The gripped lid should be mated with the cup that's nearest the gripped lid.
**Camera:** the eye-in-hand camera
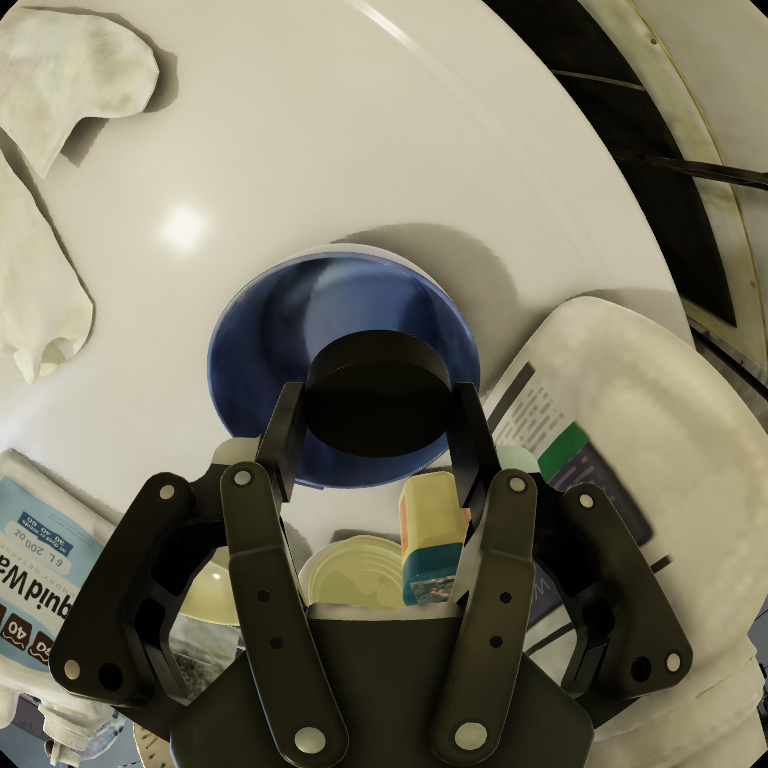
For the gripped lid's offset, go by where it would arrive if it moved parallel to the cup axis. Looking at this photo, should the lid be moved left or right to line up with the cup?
It should be moved left.

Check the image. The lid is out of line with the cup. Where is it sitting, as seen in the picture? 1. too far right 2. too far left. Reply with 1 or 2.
1

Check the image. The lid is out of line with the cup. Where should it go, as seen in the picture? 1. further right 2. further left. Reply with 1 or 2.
2

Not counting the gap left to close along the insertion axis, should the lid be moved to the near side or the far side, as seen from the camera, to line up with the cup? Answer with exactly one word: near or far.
far

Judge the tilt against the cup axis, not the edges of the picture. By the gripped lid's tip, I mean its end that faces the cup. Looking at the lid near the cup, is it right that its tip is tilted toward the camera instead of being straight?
Yes
